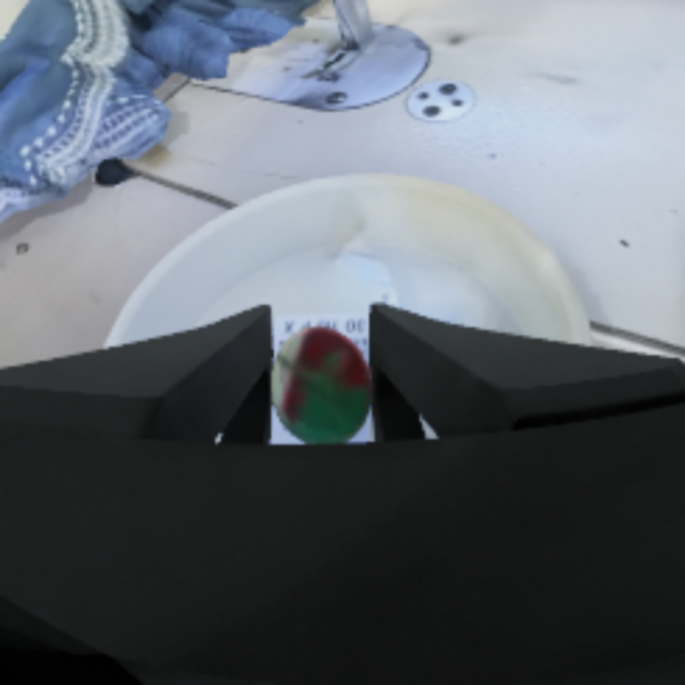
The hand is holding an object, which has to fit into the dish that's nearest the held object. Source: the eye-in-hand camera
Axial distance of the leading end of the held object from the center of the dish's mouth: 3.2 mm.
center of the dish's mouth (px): (327, 348)
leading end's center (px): (321, 392)
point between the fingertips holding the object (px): (320, 334)
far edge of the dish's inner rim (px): (266, 201)
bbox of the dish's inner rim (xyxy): [105, 183, 574, 590]
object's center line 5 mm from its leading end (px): (320, 383)
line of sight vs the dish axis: 35 degrees
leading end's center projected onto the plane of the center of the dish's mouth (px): (324, 400)
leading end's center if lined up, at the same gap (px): (323, 340)
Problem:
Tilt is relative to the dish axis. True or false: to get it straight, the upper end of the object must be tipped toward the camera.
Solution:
False
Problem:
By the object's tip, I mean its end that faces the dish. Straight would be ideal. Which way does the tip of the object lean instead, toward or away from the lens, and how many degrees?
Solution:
Away from the lens, 11°
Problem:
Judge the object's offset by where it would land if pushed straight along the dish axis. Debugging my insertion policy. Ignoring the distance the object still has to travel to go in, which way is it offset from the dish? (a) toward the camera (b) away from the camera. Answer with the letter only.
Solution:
a
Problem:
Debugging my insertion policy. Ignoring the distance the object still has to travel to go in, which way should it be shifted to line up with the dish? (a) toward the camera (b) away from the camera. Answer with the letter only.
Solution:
b
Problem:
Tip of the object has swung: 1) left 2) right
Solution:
1
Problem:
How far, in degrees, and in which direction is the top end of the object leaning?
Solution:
8° to the right
